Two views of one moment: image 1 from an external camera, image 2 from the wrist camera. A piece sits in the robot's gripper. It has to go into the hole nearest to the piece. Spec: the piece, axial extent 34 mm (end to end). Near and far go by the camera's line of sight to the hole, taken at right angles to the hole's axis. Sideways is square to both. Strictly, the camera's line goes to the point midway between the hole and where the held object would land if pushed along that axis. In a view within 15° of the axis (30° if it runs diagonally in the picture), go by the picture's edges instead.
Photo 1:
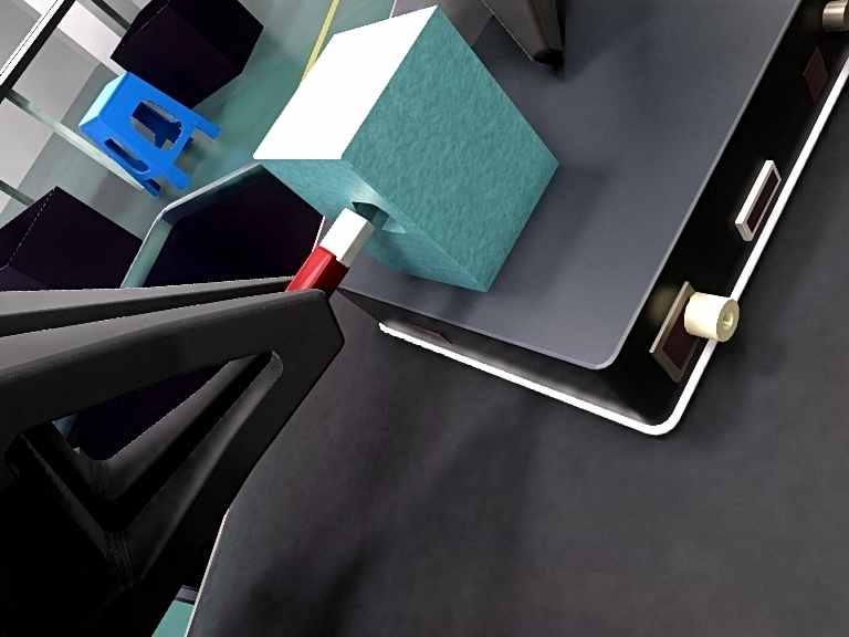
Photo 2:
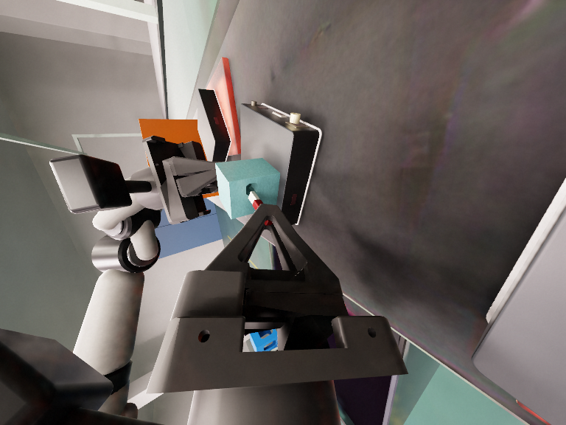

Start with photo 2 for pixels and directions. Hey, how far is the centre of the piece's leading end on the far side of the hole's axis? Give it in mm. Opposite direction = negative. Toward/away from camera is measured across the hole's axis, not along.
+2.9
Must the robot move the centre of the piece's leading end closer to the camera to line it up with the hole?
yes
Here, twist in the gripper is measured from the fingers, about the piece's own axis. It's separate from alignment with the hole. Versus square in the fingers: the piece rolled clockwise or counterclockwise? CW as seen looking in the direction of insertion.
clockwise
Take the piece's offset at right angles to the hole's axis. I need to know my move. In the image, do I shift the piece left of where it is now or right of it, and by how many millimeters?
Right of it, 3.4 mm
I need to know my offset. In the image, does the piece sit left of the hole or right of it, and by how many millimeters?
Left of it, 3.4 mm
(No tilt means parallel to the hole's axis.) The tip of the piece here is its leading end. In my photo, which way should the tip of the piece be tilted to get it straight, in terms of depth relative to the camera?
Away from the camera
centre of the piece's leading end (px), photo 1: [360, 217]
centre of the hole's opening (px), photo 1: [378, 217]
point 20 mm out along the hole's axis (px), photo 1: [329, 297]
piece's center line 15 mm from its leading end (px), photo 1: [321, 275]
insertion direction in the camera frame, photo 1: [0.49, -0.85, 0.18]
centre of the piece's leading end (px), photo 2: [251, 194]
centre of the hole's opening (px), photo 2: [251, 189]
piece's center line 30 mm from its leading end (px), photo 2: [268, 219]
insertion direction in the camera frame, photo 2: [-0.53, -0.58, 0.62]
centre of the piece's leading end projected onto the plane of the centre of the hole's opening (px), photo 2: [250, 193]
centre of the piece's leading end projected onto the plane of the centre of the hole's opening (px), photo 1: [363, 212]
